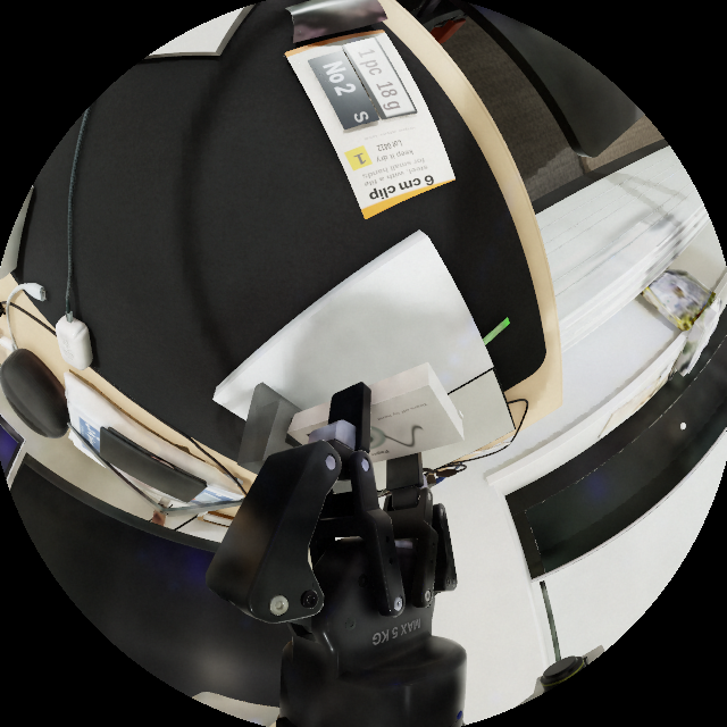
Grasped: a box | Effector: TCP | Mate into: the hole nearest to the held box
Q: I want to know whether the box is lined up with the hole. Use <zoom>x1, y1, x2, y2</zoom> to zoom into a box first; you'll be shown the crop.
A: <zoom>220, 300, 490, 570</zoom>
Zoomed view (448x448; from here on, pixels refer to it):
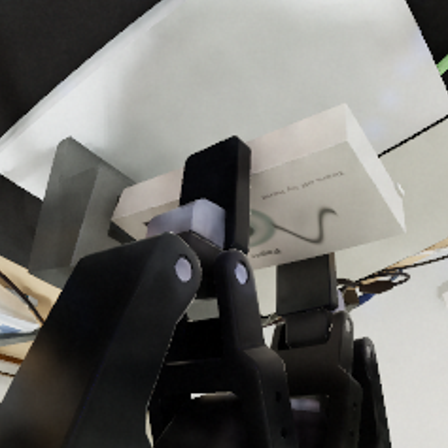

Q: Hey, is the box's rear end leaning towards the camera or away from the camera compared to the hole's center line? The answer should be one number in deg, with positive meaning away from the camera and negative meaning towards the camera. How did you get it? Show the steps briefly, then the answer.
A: Leading end at x=159, y=238
50 mm back along its center line: x=262, y=210
If it were straight, that would be at x=262, y=211
The difference has a component of 0.2 px towards the camera
At about 1.43 px/mm, that's 0.2 / 1.43 = 0.1 mm
Its rear end leans asin(0.1 / 50) = 0° that way
So: 0

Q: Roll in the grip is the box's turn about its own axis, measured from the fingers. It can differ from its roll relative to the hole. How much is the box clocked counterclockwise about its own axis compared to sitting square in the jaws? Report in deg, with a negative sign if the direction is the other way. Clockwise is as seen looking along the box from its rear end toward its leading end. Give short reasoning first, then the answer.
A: Across its leading end, its midline runs from x=153, y=254 to x=163, y=222
Square in the fingers, that would run from x=155, y=255 to x=162, y=221
So it's rolled about 7° clockwise
So: -7

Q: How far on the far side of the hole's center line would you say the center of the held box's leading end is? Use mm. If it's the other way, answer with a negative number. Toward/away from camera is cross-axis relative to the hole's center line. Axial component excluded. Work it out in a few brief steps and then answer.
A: Leading end at x=159, y=238, hole at x=159, y=242
Gap along the axis ≈ 2.7 mm
Pushed straight in, it lands at x=154, y=239
Its miss has a component of 3.6 px towards the camera
Scale that way ≈ 1.66 px/mm
Offset = 3.6 / 1.66 = 2.2 mm
So: -2.2

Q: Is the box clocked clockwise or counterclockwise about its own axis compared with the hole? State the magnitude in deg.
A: 7 deg clockwise
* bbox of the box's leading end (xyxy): [109, 188, 200, 282]
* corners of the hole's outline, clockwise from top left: x=118, y=194, x=201, y=247, x=196, y=284, x=107, y=235
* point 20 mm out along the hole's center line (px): x=195, y=234
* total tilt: 0 deg
